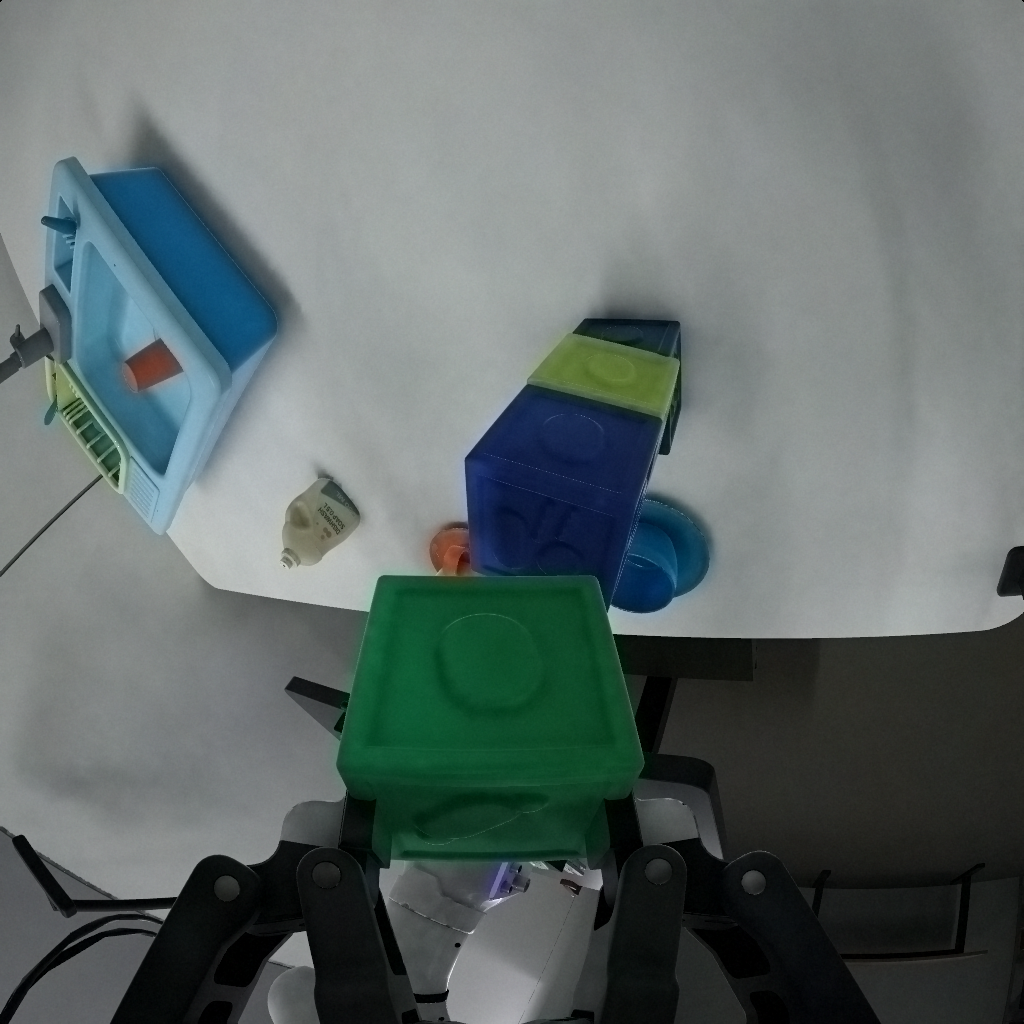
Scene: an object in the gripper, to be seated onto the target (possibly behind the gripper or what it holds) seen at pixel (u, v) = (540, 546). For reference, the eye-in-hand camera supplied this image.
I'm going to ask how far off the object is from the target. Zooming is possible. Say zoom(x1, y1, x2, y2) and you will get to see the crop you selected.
zoom(210, 240, 790, 820)
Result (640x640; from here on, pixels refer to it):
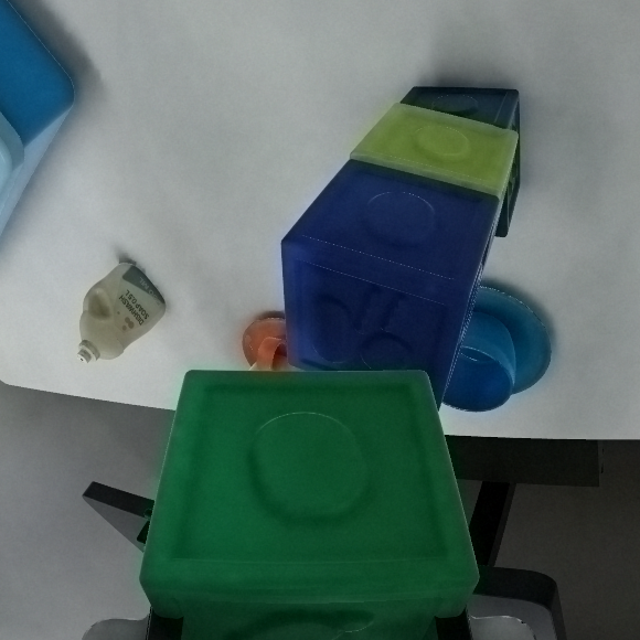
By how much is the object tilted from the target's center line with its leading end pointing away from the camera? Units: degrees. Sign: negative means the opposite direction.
+18
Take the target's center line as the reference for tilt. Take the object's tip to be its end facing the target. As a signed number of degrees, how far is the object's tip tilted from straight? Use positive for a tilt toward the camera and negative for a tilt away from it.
-18°
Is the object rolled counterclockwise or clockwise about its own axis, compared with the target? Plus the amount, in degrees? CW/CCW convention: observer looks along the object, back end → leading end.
counterclockwise, 1°
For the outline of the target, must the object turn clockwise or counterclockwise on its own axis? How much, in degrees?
clockwise, 1°
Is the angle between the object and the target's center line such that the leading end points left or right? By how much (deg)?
left, 21°
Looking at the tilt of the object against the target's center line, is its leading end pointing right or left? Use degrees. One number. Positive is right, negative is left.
-21
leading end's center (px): (305, 448)
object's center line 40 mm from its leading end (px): (307, 591)
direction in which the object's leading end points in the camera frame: [-0.04, -0.54, 0.84]
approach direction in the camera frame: [0.39, -0.63, 0.68]
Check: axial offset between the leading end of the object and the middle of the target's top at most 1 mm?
no
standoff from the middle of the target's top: 41.2 mm
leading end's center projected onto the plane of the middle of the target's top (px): (363, 338)
